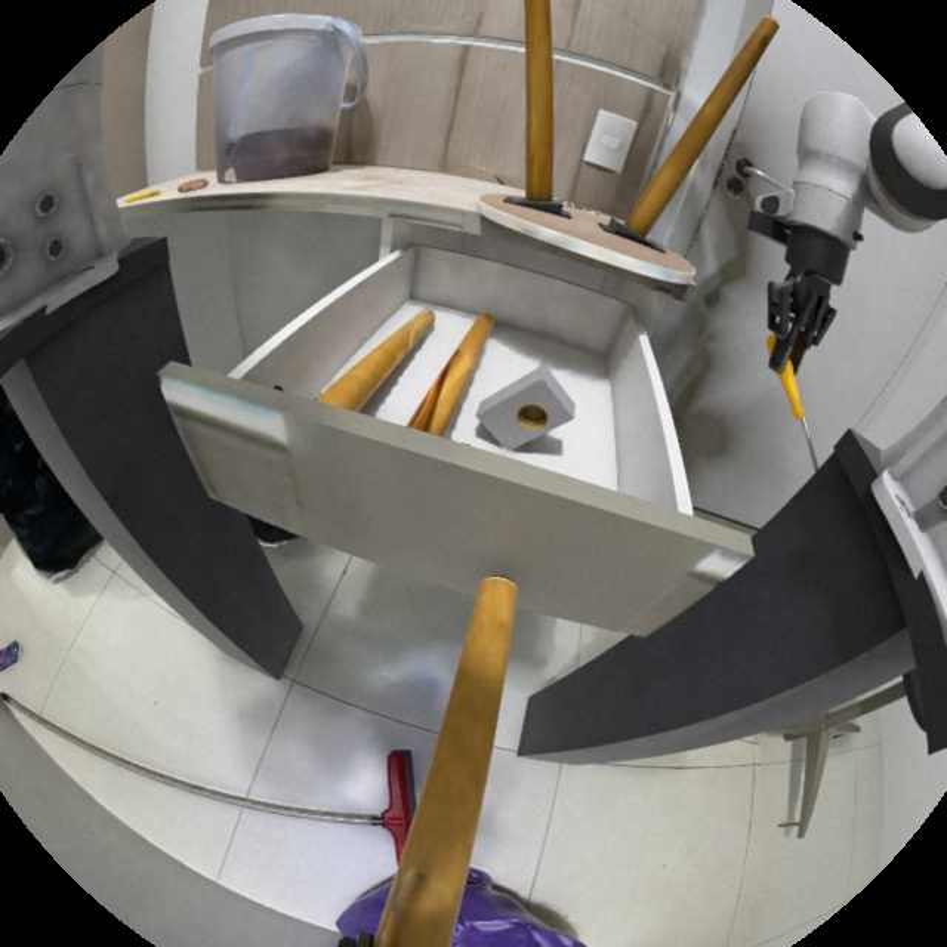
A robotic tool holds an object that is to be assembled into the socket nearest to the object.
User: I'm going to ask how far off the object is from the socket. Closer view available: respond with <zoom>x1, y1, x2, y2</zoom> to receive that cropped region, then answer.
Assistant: <zoom>330, 270, 770, 710</zoom>
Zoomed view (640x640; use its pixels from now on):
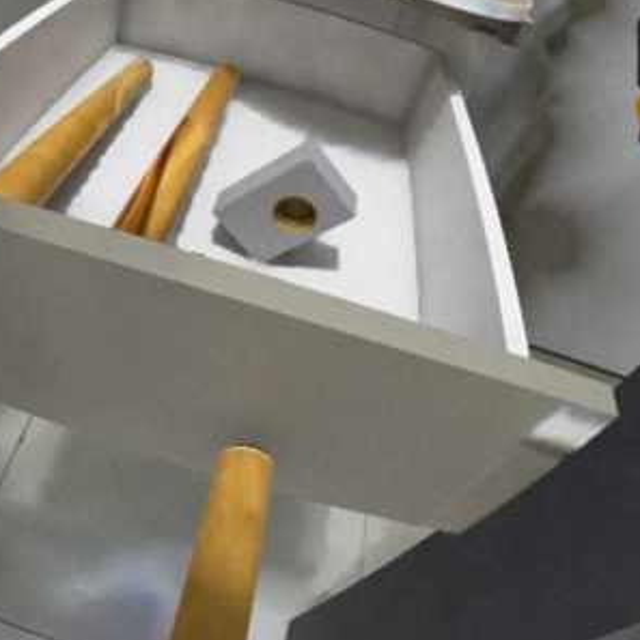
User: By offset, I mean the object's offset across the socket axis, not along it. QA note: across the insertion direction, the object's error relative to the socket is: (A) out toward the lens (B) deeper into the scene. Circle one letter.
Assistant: B
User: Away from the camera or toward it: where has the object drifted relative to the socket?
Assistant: Away from it
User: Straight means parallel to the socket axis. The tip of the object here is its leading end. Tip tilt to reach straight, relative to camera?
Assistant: 6° toward the camera.
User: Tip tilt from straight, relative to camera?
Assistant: 6° away from the camera.
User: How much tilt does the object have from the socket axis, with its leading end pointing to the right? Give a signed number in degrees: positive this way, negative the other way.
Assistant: -1
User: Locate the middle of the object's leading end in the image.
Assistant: x=247, y=452
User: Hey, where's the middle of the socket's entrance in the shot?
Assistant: x=294, y=215
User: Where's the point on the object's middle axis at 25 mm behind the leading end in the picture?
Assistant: x=238, y=502
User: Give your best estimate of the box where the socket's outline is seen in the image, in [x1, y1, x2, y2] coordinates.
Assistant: [272, 197, 316, 233]
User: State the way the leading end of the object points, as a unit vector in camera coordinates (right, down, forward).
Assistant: [0.19, -0.63, 0.75]
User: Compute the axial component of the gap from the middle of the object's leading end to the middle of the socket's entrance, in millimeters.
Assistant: 148.7
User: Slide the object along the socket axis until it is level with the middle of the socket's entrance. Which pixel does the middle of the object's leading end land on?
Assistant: x=291, y=232
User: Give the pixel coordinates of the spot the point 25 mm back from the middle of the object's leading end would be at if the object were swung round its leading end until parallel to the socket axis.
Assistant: x=236, y=505
